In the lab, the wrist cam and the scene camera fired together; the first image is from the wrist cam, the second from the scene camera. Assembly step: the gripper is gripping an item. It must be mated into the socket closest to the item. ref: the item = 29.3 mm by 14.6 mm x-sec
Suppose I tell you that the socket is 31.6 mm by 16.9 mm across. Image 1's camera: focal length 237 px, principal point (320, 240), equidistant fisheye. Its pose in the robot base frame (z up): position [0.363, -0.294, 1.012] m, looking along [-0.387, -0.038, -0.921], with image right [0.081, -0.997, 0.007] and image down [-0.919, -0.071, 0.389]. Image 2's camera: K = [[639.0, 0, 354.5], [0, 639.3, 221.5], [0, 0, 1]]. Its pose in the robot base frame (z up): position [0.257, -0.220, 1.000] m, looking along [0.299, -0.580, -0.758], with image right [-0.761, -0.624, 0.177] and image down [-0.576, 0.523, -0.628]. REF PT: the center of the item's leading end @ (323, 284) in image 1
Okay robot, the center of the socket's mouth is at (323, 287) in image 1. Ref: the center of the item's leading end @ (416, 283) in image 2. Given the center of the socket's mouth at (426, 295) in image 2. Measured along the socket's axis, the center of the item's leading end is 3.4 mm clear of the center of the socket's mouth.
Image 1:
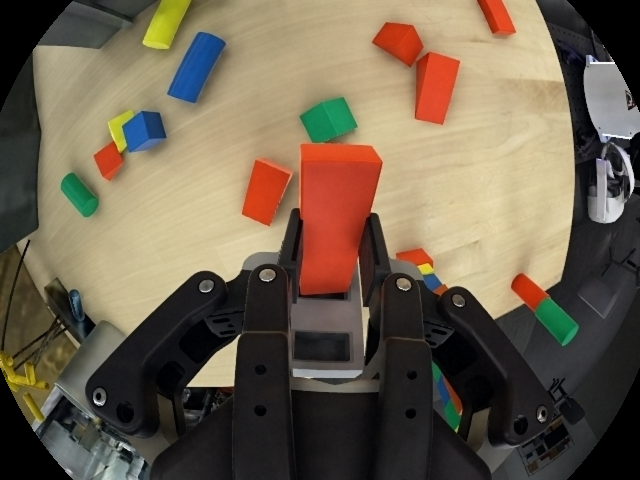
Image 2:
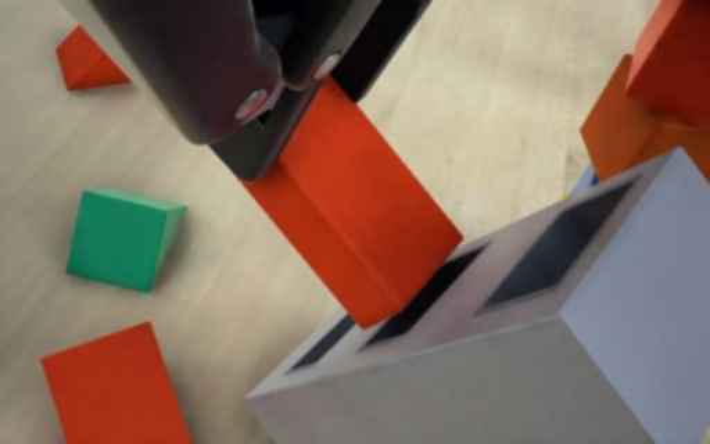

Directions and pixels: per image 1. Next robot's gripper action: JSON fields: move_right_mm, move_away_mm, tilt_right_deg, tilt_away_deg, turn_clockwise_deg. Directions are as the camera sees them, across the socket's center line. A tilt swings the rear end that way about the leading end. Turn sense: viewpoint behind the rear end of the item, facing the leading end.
{"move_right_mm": 0.2, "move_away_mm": -0.1, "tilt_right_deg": 1, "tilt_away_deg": -2, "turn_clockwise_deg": 8}

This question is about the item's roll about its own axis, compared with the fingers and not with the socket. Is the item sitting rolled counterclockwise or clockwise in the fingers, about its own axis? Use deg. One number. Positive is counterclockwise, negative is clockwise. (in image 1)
+9
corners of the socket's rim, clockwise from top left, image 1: (299, 274), (346, 277), (347, 299), (297, 297)
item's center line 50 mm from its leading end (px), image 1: (331, 226)
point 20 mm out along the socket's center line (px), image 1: (326, 269)
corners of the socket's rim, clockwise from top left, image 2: (441, 265), (487, 245), (406, 333), (362, 347)
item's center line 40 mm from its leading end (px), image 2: (300, 142)
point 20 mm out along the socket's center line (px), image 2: (371, 223)
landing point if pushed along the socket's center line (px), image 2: (425, 295)
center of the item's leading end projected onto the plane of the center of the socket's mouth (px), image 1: (322, 286)
